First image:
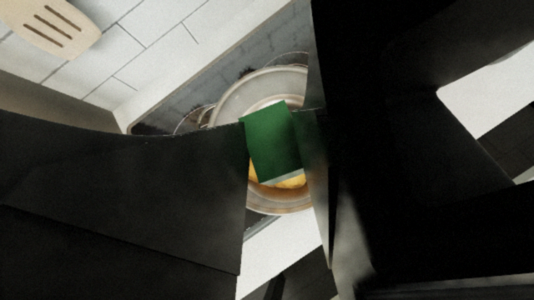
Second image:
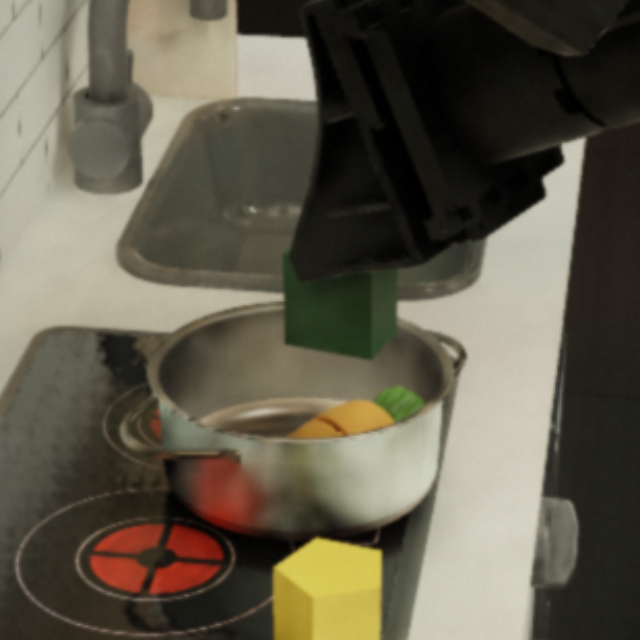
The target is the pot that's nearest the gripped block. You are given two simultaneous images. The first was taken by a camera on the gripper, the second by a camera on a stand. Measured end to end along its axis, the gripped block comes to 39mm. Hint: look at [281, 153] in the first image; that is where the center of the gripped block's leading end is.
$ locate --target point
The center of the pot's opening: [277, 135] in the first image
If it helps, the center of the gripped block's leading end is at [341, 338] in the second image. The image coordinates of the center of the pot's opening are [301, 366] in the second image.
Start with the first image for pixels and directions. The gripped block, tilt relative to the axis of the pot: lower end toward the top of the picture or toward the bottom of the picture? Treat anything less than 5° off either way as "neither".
neither

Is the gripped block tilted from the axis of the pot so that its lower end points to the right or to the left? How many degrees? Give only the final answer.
0°

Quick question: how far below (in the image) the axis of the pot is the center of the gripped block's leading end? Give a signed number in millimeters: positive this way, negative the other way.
16.7

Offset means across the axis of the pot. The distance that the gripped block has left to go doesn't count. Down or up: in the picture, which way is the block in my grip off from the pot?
down

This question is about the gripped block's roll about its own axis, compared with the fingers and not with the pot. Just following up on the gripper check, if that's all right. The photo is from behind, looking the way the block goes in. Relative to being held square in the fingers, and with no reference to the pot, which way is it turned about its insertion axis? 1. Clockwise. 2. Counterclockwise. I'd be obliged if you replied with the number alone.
2

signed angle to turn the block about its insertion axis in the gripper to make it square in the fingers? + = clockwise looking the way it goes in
+11°

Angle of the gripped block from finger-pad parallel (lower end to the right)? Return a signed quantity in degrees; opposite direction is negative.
0
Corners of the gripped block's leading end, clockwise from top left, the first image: [255, 136], [290, 122], [309, 171], [272, 184]
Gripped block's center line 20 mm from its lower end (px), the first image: [277, 147]
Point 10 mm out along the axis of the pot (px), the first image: [275, 132]
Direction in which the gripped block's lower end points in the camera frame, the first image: [0.19, 0.18, 0.96]
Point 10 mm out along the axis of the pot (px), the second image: [301, 344]
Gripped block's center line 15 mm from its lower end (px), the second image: [341, 303]
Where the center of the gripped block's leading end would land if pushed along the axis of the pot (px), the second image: [340, 375]
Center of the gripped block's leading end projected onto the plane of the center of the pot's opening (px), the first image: [284, 156]

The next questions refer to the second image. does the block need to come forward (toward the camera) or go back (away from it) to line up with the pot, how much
back, 7.4 mm
